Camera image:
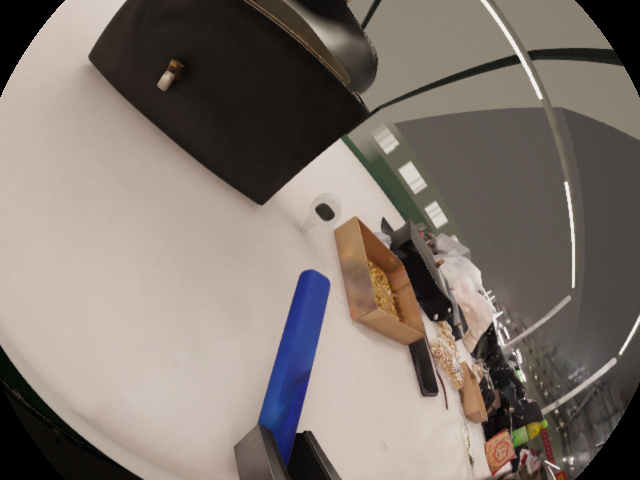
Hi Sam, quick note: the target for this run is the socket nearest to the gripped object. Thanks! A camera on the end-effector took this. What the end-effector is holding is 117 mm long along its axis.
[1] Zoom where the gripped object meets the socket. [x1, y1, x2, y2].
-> [210, 120, 450, 360]
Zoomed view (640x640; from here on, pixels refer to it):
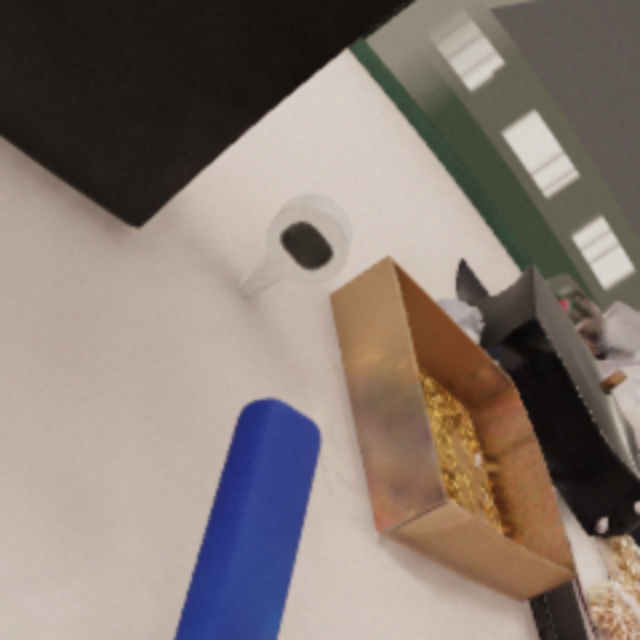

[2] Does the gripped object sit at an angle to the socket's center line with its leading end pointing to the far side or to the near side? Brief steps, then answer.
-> Leading end at (284, 409)
30 mm back along its center line: (252, 533)
If it were straight, that would be at (258, 497)
The difference has a component of 47.6 px to the far side
At about 3.54 px/mm, that's 47.6 / 3.54 = 13.4 mm
Its tail end leans asin(13.4 / 30) = 27° that way, so its leading end points to the near side
Final answer: Near side

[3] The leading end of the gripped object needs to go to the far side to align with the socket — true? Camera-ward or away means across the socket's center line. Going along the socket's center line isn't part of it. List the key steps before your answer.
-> Leading end at (284, 409), socket at (306, 246)
Gap along the axis ≈ 118.8 mm
Pushed straight in, it lands at (334, 237)
Its miss has a component of 17.2 px to the near side
Scale that way ≈ 2.39 px/mm
Offset = 17.2 / 2.39 = 7.2 mm
Final answer: Yes
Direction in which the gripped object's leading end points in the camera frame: [0.21, -0.79, 0.58]
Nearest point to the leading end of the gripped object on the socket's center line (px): (239, 420)
